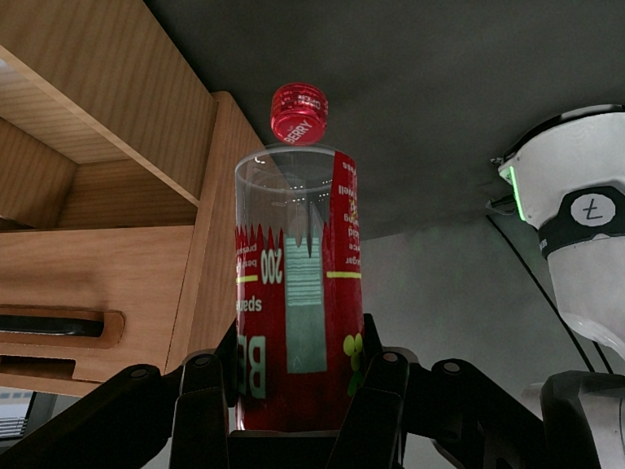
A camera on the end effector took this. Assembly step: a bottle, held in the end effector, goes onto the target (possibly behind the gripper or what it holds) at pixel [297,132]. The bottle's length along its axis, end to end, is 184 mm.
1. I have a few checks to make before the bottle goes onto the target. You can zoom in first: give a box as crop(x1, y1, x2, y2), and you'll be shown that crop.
crop(140, 30, 490, 380)
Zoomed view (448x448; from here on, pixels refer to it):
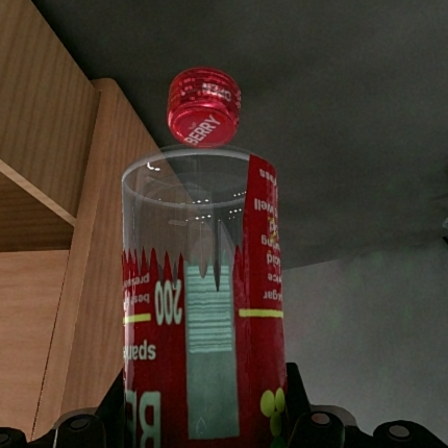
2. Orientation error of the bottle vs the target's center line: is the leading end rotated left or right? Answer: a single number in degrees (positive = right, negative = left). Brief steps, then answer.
Leading end at [199, 171]
50 mm back along its center line: [203, 313]
If it were straight, that would be at [186, 309]
The difference has a component of 17.1 px right
At about 3.08 px/mm, that's 17.1 / 3.08 = 5.6 mm
Its rear end leans asin(5.6 / 50) = 6° that way, so its leading end points left
Answer: -6
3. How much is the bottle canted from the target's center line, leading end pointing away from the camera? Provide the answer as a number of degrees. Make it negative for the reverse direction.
-9
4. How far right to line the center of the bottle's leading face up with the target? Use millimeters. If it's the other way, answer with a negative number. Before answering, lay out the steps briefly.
Leading end at [199, 171], target at [202, 131]
Gap along the axis ≈ 21.0 mm
Pushed straight on, it lands at [203, 123]
Its miss has a component of 0.6 px right
Scale that way ≈ 2.65 px/mm
Offset = 0.6 / 2.65 = 0.2 mm
Answer: -0.2
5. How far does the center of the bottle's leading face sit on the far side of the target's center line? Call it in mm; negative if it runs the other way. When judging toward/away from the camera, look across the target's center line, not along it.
-5.0
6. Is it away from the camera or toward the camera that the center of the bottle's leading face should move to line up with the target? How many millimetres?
5.0 mm away
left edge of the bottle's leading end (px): [127, 171]
